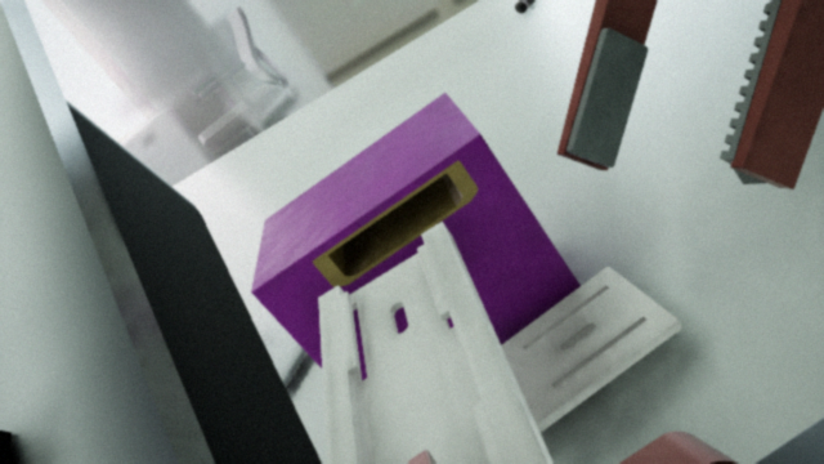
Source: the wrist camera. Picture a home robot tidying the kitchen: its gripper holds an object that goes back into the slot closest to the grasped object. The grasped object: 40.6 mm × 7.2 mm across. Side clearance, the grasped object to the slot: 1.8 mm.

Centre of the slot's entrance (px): [396, 227]
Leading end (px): [385, 267]
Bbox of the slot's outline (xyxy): [329, 175, 462, 275]
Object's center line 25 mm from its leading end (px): [397, 317]
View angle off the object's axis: 30 degrees
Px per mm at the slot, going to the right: 3.3
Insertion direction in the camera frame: [-0.12, -0.38, 0.91]
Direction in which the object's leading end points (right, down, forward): [-0.15, -0.44, 0.89]
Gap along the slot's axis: 0.0220 m
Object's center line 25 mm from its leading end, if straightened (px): [394, 312]
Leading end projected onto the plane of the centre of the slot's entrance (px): [379, 236]
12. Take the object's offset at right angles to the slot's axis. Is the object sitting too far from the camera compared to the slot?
Yes
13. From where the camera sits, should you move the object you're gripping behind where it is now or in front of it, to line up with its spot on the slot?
In front
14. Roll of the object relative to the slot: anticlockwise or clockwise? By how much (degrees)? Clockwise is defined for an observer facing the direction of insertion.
3 degrees clockwise
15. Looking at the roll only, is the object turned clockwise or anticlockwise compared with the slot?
Clockwise
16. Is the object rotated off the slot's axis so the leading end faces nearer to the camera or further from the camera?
Nearer
